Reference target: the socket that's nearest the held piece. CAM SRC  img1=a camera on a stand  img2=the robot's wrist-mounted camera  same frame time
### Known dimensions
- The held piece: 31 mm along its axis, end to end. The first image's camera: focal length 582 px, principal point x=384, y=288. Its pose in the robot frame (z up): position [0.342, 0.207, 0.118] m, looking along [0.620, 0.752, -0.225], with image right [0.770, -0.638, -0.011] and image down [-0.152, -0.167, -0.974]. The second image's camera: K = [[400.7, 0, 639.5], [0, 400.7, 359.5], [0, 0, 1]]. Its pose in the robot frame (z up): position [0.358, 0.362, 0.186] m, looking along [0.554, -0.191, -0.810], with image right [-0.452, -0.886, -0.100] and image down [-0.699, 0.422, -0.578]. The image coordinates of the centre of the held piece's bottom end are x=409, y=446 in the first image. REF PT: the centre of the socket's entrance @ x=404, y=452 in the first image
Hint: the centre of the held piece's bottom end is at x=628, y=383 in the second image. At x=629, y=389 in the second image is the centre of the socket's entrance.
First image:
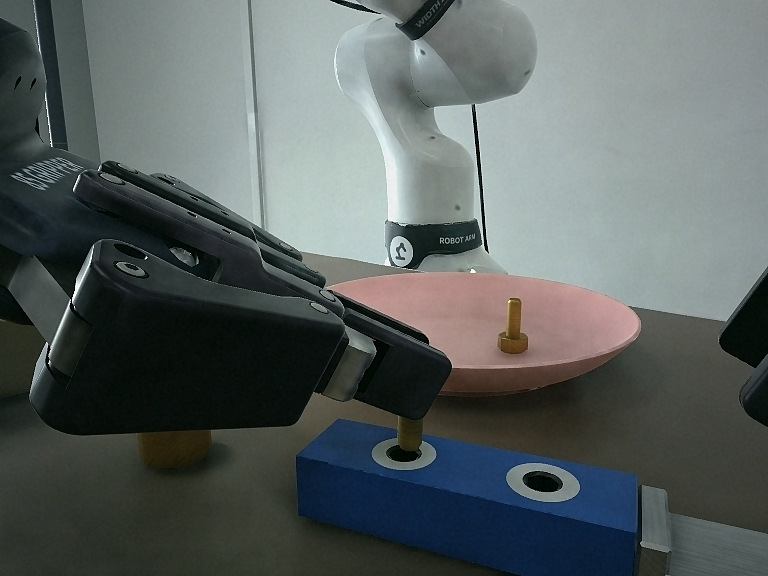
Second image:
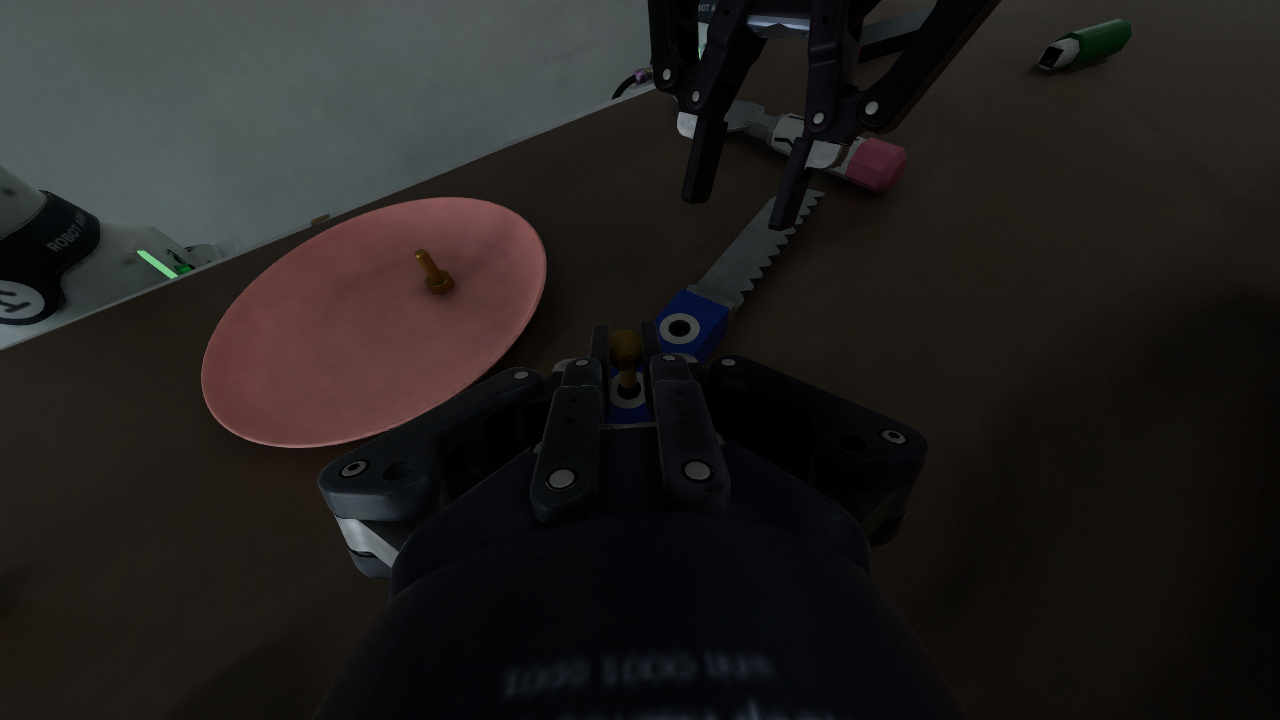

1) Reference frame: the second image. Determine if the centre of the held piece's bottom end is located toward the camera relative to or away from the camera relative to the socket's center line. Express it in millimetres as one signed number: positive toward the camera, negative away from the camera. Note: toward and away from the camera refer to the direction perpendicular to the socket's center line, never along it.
-1.7

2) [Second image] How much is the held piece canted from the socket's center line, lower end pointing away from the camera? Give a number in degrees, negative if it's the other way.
0
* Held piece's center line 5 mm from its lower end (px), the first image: x=410, y=433
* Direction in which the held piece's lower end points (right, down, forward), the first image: [-0.03, 0.96, 0.29]
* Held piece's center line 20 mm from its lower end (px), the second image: x=626, y=358
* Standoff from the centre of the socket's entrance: 2.0 mm
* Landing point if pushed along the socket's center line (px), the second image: x=629, y=385
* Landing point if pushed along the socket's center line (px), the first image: x=409, y=452
